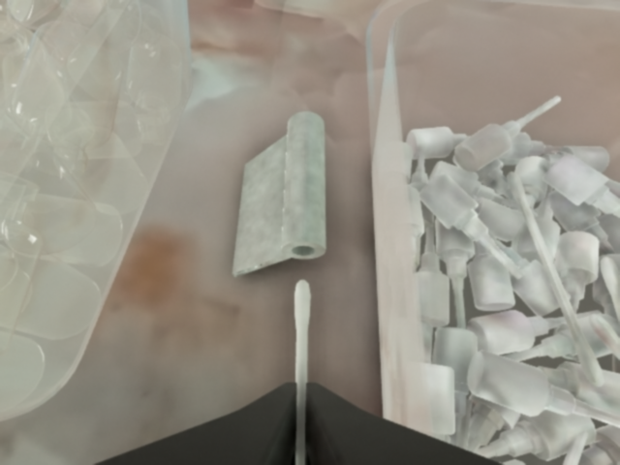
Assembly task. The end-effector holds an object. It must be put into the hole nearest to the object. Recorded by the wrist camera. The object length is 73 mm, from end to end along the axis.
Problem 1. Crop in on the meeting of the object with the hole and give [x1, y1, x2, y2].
[170, 230, 390, 450]
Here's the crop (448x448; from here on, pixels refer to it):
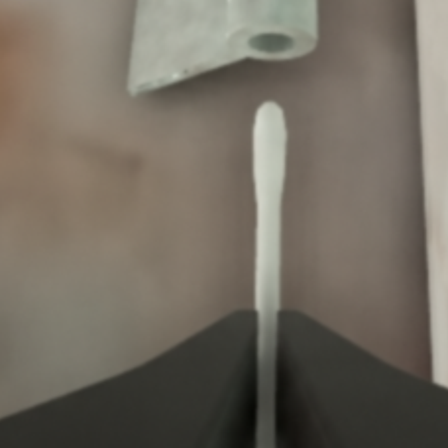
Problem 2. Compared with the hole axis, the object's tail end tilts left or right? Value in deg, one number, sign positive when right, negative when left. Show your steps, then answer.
Leading end at (270, 102)
30 mm back along its center line: (267, 357)
If it were straight, that would be at (264, 360)
The difference has a component of 2.1 px right
At about 8.78 px/mm, that's 2.1 / 8.78 = 0.2 mm
Its tail end leans asin(0.2 / 30) = 0° that way
Answer: 0
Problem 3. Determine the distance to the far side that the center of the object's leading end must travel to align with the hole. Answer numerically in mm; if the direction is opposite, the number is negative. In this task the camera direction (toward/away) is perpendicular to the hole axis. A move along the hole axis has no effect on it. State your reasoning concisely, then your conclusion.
Leading end at (270, 102), hole at (271, 43)
Gap along the axis ≈ 9.9 mm
Pushed straight in, it lands at (271, 33)
Its miss has a component of 9.9 px to the near side
Scale that way ≈ 2.9 px/mm
Offset = 9.9 / 2.9 = 3.4 mm
Answer: +3.4
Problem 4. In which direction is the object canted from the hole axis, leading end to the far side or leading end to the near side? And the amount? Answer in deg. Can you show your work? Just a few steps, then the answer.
If it were straight, the object would be seen about 71° from end-on
It's seen about 79° from end-on
Its tail end leans 79 - 71 = 8° to the far side, so its leading end points to the near side
Answer: near side, 8°
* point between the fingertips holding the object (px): (266, 366)
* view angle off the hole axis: 67°
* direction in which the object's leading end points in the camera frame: [0.00, -0.95, 0.32]
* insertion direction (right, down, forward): [0.01, -0.90, 0.45]
